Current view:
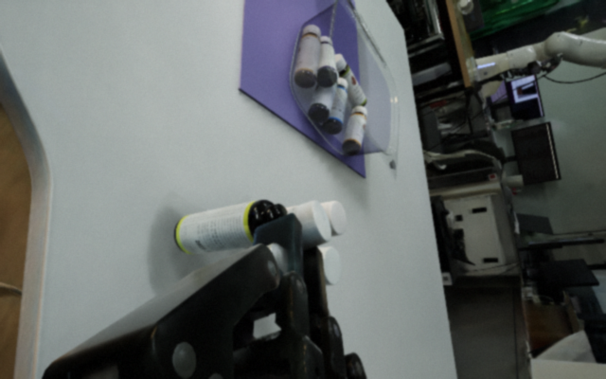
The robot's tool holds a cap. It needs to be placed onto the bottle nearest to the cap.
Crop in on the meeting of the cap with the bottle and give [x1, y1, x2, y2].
[240, 180, 340, 280]
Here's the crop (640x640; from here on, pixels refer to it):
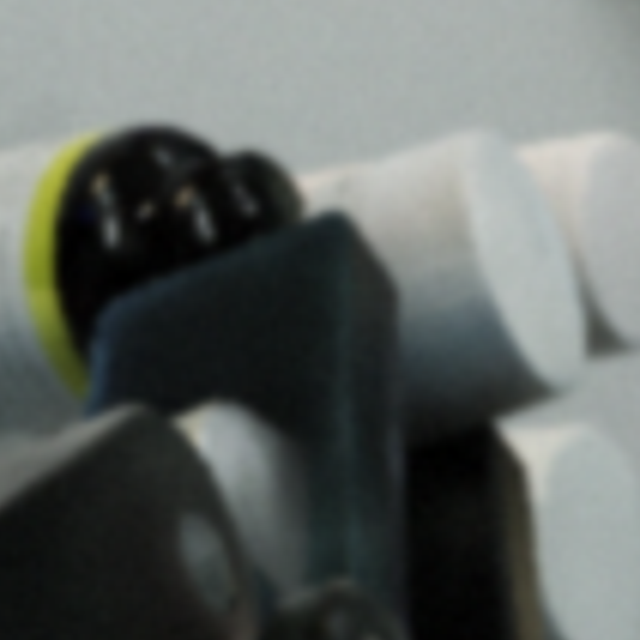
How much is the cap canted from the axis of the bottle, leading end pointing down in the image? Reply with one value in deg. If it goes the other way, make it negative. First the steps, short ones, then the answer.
Leading end at [368, 314]
10 mm back along its center line: [484, 274]
If it were straight, that would be at [478, 298]
The difference has a component of 22.4 px up in the image
At about 13.39 px/mm, that's 22.4 / 13.39 = 1.7 mm
Its tail end leans asin(1.7 / 10) = 10° that way, so its leading end points down in the image
Answer: 10
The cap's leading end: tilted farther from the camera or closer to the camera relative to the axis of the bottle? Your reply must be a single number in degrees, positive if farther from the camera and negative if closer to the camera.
-12
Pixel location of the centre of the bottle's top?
[260, 251]
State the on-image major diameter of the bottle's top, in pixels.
203 px
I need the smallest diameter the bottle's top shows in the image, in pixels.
121 px
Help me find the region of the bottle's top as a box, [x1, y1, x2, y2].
[195, 152, 320, 353]
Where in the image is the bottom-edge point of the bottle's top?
[275, 353]
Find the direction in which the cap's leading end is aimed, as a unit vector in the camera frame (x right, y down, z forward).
[-0.88, 0.34, 0.33]
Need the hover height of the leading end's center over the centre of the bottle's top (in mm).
8.1 mm
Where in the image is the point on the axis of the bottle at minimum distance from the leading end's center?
[344, 237]
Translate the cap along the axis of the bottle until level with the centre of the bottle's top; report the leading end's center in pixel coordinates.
[284, 326]
